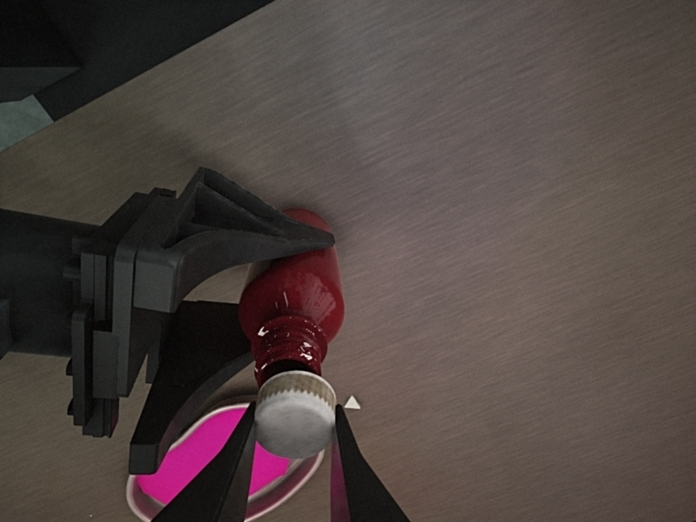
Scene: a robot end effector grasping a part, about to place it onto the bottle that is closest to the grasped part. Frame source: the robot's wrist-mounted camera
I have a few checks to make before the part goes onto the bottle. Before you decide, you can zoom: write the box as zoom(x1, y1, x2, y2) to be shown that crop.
zoom(230, 310, 370, 450)
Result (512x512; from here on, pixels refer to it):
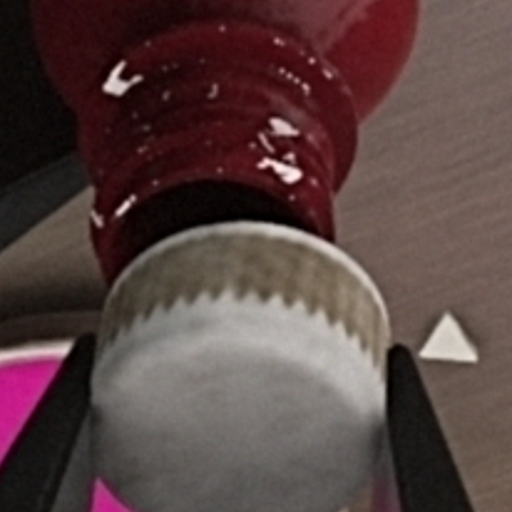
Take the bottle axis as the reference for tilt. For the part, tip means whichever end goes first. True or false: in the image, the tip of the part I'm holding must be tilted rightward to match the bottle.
False
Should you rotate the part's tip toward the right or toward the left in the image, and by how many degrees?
Toward the left, 3°
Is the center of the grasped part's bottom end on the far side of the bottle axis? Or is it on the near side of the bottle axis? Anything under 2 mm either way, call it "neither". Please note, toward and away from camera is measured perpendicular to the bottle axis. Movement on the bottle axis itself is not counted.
far side
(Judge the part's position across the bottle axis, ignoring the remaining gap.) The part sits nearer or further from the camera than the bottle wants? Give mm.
Further, 4.3 mm.
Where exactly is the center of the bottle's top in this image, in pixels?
[211, 258]
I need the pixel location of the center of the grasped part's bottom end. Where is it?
[246, 332]
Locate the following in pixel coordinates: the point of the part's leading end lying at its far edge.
[240, 435]
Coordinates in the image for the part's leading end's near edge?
[253, 220]
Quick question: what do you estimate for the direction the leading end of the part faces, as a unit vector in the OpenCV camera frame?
[-0.03, -0.42, 0.91]
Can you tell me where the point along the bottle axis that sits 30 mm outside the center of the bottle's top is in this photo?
[195, 495]
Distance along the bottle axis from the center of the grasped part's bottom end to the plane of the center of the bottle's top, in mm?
6.4 mm
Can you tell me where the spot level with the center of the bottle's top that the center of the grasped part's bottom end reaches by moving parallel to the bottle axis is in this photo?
[247, 288]
